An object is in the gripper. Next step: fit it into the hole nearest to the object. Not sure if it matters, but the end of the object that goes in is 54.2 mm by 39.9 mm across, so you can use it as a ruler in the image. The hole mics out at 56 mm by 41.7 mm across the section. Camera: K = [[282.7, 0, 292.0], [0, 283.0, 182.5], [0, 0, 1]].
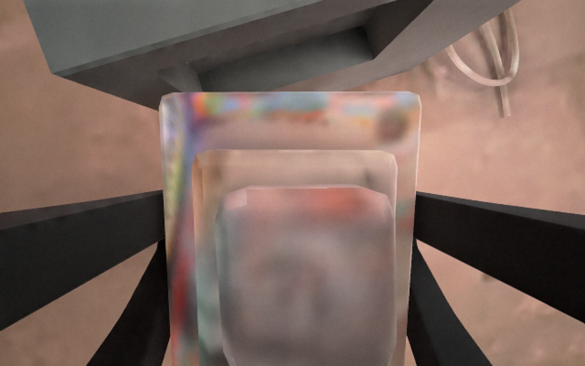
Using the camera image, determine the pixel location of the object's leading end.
(289, 105)
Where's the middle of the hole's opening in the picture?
(295, 64)
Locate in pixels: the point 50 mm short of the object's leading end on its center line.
(292, 281)
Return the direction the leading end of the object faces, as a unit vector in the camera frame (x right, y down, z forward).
[-0.02, -0.99, -0.12]
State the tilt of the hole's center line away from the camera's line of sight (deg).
75 deg
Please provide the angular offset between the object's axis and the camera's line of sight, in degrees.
81 deg
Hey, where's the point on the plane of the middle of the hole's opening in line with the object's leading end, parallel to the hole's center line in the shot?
(280, 73)
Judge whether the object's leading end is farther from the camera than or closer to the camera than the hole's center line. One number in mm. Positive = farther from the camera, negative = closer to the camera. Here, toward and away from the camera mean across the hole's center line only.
3.7
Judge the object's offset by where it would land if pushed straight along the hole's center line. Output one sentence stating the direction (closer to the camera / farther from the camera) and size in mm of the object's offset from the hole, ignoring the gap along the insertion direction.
The object is 3.7 mm farther from the camera.
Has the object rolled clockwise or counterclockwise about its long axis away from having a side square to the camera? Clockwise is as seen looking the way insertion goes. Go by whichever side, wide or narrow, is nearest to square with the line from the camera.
Clockwise
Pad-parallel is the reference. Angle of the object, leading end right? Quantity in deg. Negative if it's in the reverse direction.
-2
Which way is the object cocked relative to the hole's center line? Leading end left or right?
Right
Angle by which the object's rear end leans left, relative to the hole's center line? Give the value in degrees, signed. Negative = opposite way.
16
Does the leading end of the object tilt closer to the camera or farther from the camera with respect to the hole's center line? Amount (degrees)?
Farther, 1 deg
